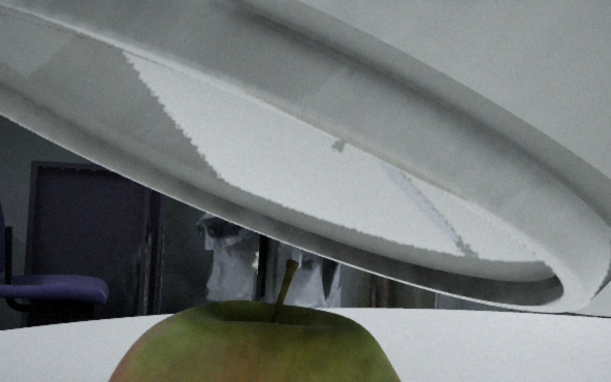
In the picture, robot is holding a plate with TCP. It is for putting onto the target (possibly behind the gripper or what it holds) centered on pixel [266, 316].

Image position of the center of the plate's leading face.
[239, 193]

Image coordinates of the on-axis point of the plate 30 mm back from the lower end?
[292, 66]

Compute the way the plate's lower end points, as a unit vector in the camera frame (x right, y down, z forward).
[-0.36, 0.92, -0.17]

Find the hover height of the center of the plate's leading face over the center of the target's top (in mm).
25.7 mm

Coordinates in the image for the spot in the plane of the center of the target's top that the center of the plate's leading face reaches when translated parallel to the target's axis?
[232, 316]

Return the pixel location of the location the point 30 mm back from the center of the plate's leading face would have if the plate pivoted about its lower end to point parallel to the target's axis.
[247, 51]

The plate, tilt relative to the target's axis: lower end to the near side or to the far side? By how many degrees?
Near side, 6.2°

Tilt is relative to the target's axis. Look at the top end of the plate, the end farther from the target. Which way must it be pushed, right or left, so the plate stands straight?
Left

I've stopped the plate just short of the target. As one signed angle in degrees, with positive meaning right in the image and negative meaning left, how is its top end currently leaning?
18.6°

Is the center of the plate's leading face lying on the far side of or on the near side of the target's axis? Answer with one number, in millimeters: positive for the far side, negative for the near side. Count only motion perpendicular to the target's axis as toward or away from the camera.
-2.2

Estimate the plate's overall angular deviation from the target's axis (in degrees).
19.6°
